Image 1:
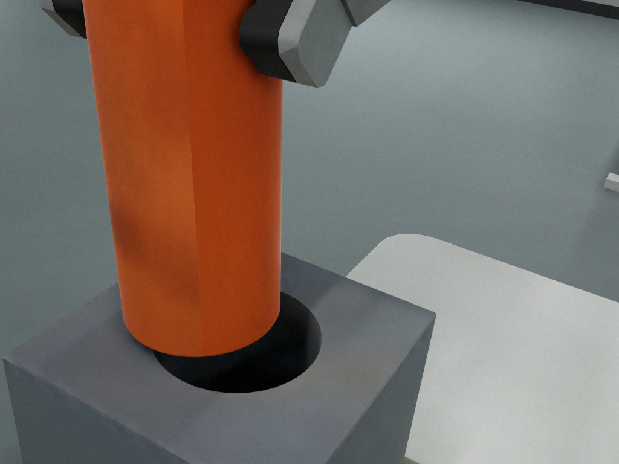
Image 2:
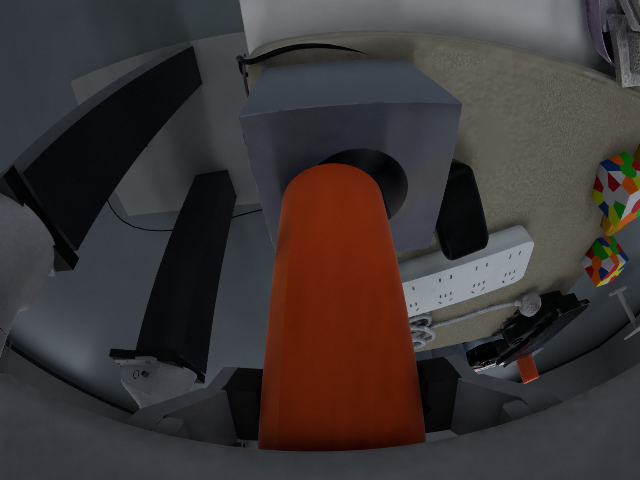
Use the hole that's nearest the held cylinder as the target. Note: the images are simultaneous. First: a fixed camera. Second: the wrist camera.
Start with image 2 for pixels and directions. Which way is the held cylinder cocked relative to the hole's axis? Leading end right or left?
right

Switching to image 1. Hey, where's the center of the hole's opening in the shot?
x=237, y=332

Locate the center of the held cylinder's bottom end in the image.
x=203, y=308

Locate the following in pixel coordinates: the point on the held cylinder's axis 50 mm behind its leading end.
x=193, y=149

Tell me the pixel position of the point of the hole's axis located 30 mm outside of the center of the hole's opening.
x=241, y=245

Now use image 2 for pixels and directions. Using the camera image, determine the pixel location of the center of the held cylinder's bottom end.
x=332, y=204

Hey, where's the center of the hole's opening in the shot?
x=356, y=194

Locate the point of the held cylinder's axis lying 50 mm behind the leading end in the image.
x=337, y=301

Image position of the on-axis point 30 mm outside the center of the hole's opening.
x=368, y=241

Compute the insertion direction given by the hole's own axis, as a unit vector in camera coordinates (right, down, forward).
[-0.07, -0.72, 0.69]

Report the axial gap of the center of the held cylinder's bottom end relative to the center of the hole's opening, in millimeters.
4.2 mm

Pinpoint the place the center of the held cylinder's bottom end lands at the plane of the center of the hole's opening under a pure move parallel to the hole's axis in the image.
x=331, y=198

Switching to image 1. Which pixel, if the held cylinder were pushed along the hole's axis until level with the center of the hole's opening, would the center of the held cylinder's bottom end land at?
x=202, y=319
